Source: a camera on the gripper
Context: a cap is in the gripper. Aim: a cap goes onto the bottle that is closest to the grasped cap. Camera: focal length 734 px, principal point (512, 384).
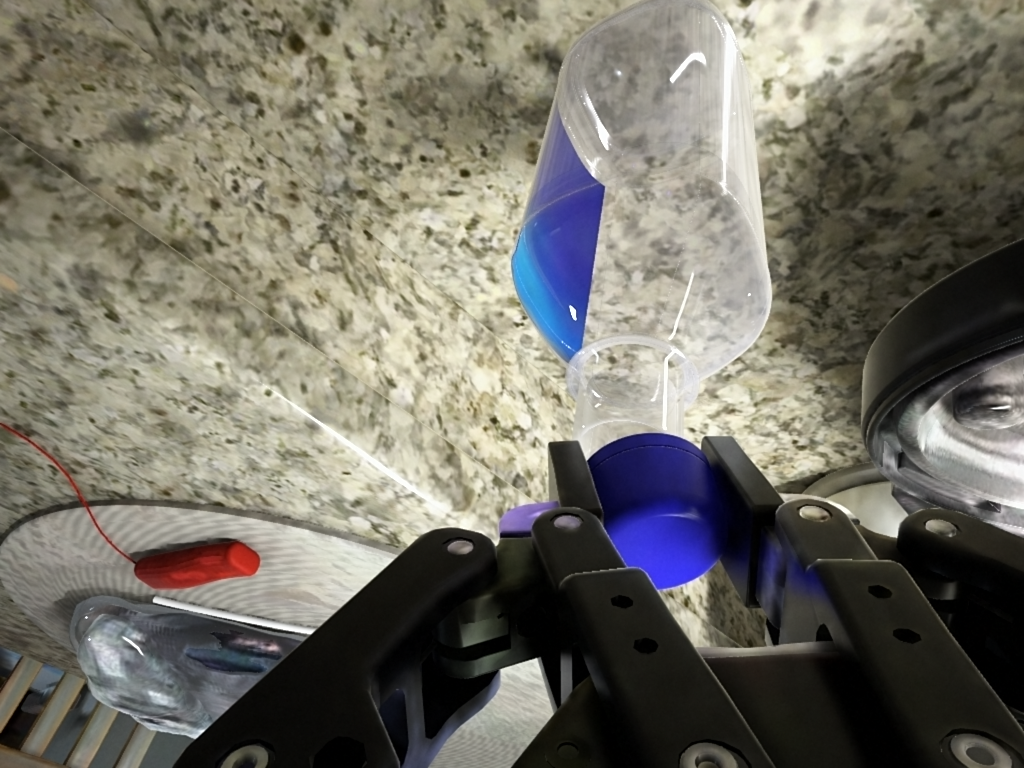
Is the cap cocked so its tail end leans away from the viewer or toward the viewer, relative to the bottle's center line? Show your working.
Leading end at (643, 482)
10 mm back along its center line: (651, 516)
If it were straight, that would be at (640, 521)
The difference has a component of 4.4 px toward the viewer
At about 2.53 px/mm, that's 4.4 / 2.53 = 1.7 mm
Its tail end leans asin(1.7 / 10) = 10° that way, so its leading end points away from the viewer
Answer: Toward

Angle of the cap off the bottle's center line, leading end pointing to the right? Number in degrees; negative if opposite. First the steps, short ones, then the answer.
Leading end at (643, 482)
10 mm back along its center line: (651, 516)
If it were straight, that would be at (640, 521)
The difference has a component of 9.9 px to the right
At about 4.8 px/mm, that's 9.9 / 4.8 = 2.1 mm
Its tail end leans asin(2.1 / 10) = 12° that way, so its leading end points to the left
Answer: -12

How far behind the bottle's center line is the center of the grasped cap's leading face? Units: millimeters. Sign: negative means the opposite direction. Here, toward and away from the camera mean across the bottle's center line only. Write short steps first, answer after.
Leading end at (643, 482), bottle at (626, 451)
Gap along the axis ≈ 6.2 mm
Pushed straight on, it lands at (644, 459)
Its miss has a component of 6.9 px away from the viewer
Scale that way ≈ 2.64 px/mm
Offset = 6.9 / 2.64 = 2.6 mm
Answer: +2.6

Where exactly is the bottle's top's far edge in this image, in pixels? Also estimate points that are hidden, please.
(624, 483)

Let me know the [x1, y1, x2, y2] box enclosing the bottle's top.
[571, 415, 683, 483]

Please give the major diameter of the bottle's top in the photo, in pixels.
111

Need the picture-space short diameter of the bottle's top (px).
66

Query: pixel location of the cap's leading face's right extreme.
(710, 478)

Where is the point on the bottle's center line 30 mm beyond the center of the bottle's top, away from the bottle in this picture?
(616, 571)

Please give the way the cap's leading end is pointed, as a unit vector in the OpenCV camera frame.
[-0.03, -0.61, 0.79]

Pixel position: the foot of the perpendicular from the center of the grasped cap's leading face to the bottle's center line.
(624, 473)
